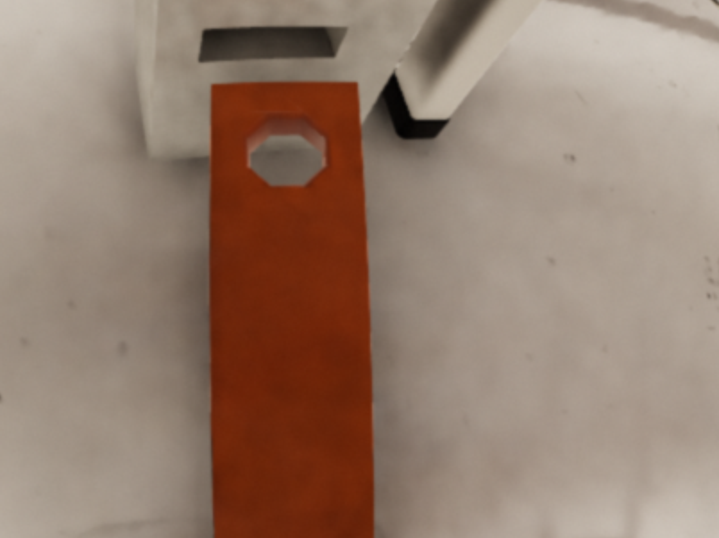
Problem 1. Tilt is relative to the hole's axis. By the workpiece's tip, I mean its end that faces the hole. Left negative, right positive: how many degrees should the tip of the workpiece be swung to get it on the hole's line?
-11°
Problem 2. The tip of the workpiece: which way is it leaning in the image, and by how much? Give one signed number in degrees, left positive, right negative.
-11°
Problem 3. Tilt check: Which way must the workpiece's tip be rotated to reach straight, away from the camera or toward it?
The tip must be rotated 3° away from the camera.
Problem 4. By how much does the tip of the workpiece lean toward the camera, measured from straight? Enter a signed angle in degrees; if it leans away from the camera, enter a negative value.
3°
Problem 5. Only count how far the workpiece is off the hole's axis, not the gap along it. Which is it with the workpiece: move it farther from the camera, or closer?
Move it closer to the camera, 1.7 mm.
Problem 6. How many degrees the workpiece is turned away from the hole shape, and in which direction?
12° counterclockwise
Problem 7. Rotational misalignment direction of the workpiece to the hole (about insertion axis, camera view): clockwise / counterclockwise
counterclockwise
